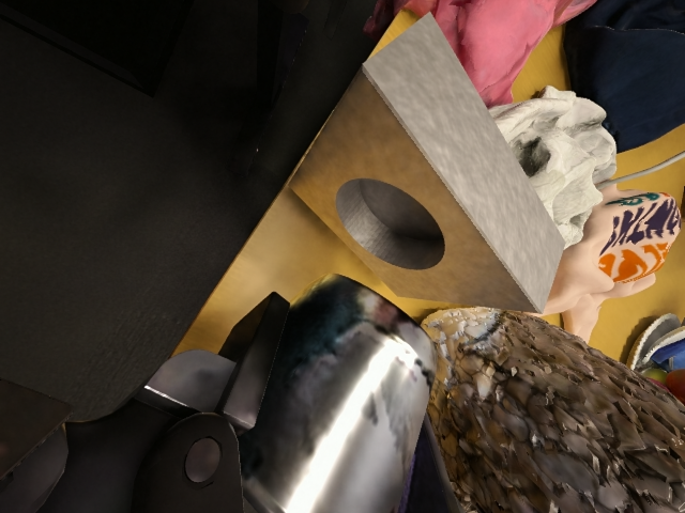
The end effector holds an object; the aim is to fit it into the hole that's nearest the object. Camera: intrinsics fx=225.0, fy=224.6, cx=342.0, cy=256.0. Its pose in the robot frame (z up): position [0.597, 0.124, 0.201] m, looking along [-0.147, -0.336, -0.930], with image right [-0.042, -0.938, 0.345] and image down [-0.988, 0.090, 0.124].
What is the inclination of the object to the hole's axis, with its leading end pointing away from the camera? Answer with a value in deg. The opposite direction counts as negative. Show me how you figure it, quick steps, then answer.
If it were straight, the object would be seen about 76° from end-on
It's seen about 77° from end-on
Its tail end leans 77 - 76 = 1° away from the camera, so its leading end points towards the camera
Final answer: -1
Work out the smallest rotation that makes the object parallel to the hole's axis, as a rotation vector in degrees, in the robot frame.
[1, 1, 0]
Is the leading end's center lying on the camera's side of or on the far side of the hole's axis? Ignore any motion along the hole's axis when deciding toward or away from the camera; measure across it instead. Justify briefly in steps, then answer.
Leading end at (375, 312), hole at (384, 230)
Gap along the axis ≈ 45.0 mm
Pushed straight in, it lands at (422, 240)
Its miss has a component of 12.0 px towards the camera
Scale that way ≈ 1.05 px/mm
Offset = 12.0 / 1.05 = 11.4 mm
Final answer: camera's side
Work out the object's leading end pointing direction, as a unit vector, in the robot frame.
[0.66, -0.73, -0.20]
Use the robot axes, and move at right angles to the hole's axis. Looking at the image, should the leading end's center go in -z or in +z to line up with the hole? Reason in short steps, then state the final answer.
Move right ≈ -19.9 mm, along [-0.57, -0.65, 0.50]
Move away from the camera ≈ 11.4 mm, along [-0.51, -0.20, -0.84]
z: -19.9 × 0.5 + 11.4 × -0.84 = -19.5 mm
Final answer: -z
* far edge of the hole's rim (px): (371, 253)
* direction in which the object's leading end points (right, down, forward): [0.59, -0.74, 0.33]
